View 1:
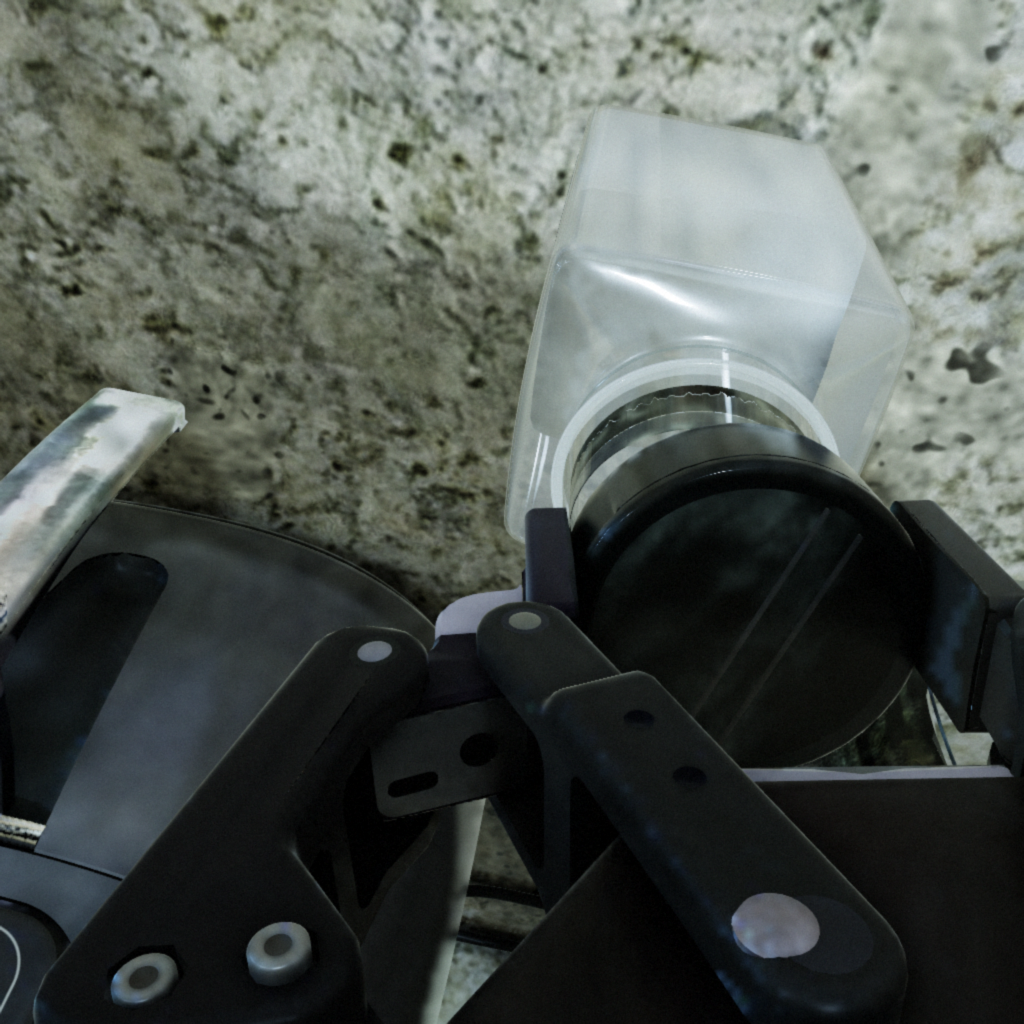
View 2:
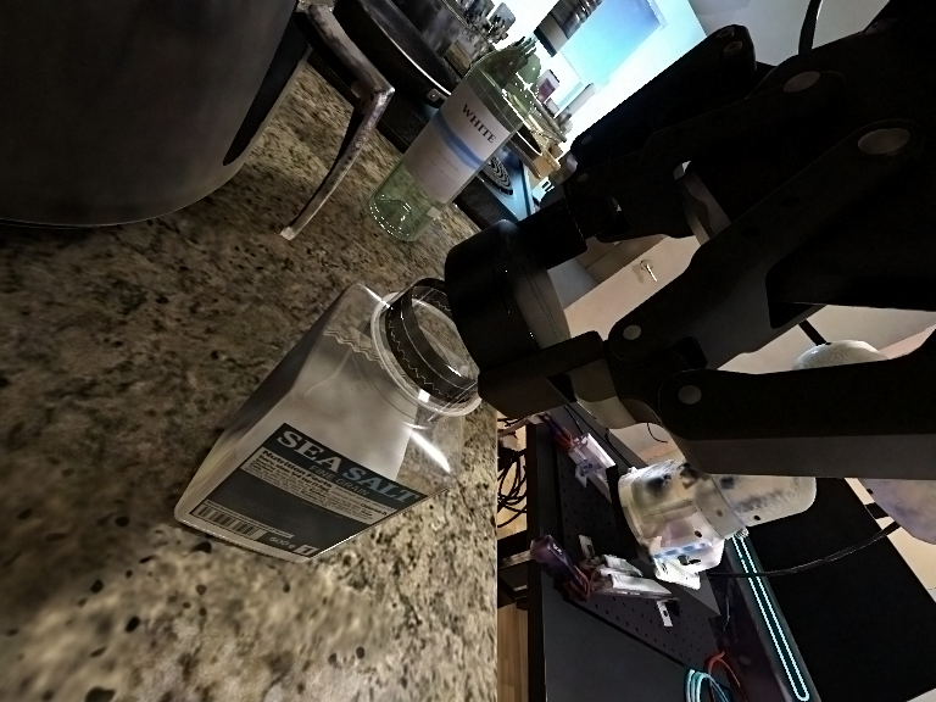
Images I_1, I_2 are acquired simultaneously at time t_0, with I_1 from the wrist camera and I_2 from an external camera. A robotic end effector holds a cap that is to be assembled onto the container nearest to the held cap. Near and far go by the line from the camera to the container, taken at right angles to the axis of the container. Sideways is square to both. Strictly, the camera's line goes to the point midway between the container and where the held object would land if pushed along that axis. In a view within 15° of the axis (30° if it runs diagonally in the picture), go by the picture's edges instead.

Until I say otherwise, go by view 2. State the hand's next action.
Tilt the cap's tail end 13.6° up in the image and 2.2° towards the camera, pivoting on its leading end. Shift the cap 3.9 mm up in the image and 2.5 mm away from the camera. Then push it straight on.
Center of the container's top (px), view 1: [695, 538]
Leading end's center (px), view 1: [723, 576]
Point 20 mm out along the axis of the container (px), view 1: [698, 609]
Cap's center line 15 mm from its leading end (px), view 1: [741, 618]
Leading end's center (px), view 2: [490, 318]
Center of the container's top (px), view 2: [461, 327]
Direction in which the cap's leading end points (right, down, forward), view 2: [-0.83, 0.34, 0.45]
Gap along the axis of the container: 12.7 mm
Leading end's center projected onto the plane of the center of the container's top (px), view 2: [465, 338]
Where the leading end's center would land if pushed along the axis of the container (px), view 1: [720, 532]
